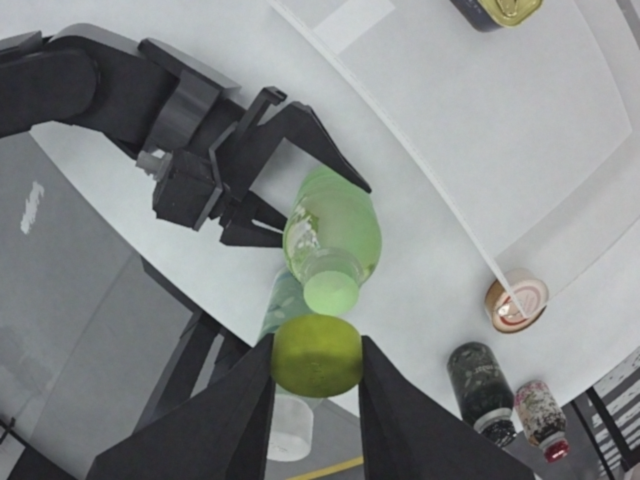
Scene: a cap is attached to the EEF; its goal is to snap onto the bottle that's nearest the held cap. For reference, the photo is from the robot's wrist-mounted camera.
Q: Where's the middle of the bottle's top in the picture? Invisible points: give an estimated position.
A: (331, 294)
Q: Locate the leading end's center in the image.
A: (317, 344)
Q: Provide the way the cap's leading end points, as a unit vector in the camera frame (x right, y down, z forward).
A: [0.03, -0.53, 0.85]
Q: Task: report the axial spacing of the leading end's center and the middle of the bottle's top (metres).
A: 0.0416 m
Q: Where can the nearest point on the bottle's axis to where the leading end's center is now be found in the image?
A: (330, 360)
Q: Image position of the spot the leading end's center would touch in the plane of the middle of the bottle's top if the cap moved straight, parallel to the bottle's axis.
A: (321, 280)
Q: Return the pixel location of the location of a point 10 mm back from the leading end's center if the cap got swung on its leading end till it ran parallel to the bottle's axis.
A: (316, 365)
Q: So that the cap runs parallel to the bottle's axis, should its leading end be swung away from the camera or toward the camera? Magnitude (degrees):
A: away, 7°
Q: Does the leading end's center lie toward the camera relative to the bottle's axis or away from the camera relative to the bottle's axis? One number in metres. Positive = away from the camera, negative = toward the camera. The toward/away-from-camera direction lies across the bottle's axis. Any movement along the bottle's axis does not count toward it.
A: -0.0078
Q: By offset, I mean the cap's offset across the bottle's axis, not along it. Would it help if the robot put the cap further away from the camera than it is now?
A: Yes
